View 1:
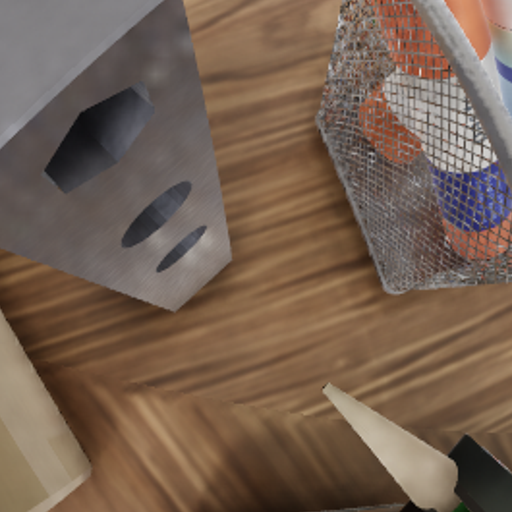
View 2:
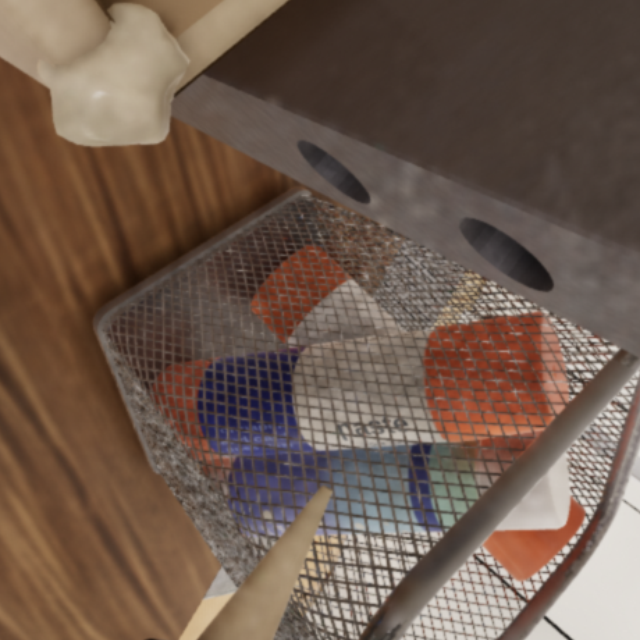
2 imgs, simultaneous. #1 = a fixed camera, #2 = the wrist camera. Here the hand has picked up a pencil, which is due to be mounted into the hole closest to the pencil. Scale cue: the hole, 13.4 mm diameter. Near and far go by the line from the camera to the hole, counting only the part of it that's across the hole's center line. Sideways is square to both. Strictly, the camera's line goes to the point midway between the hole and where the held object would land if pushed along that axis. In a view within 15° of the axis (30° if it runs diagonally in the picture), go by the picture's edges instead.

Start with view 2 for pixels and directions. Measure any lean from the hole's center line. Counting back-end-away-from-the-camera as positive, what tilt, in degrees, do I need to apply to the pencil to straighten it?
-5 degrees

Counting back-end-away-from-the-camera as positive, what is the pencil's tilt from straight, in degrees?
5 degrees

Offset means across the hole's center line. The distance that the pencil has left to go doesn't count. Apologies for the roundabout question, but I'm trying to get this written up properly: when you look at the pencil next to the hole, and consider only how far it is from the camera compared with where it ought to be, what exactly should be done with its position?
Move it closer to the camera

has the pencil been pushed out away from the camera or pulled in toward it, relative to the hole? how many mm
pushed out away from the camera, 1.6 mm

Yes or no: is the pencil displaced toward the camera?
No

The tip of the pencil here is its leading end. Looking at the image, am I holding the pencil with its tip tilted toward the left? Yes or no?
Yes

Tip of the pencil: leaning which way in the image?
Left

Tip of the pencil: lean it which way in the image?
Right
